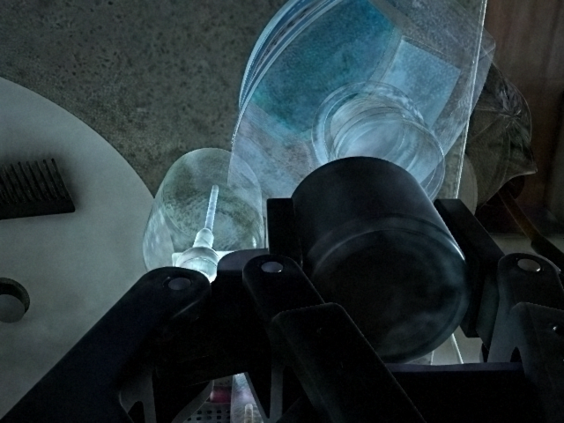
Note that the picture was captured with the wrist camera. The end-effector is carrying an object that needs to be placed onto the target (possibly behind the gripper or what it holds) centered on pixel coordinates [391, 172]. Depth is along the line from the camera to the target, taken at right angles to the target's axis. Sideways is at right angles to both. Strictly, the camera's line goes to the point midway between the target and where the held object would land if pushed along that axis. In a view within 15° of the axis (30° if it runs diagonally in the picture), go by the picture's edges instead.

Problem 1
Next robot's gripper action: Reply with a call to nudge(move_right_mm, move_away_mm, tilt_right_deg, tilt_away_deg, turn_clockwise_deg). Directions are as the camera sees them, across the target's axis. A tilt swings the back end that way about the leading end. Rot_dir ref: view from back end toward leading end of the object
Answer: nudge(15.9, -1.8, 0, 0, 0)
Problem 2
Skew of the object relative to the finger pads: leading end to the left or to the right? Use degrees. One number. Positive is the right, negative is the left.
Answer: 1
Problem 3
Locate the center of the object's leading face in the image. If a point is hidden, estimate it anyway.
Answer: (357, 223)
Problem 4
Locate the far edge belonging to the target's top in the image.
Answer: (412, 217)
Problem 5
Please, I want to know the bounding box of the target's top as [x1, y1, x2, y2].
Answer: [336, 119, 445, 222]
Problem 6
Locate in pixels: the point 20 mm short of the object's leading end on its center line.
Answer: (369, 254)
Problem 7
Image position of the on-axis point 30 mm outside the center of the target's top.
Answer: (414, 209)
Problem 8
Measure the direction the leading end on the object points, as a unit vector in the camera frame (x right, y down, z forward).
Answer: [-0.04, -0.38, 0.92]
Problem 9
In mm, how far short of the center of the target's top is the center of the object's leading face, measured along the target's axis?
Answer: 19 mm
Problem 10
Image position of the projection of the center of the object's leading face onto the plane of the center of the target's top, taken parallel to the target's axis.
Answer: (348, 199)
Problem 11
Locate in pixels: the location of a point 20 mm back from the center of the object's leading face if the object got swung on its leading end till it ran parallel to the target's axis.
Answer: (369, 254)
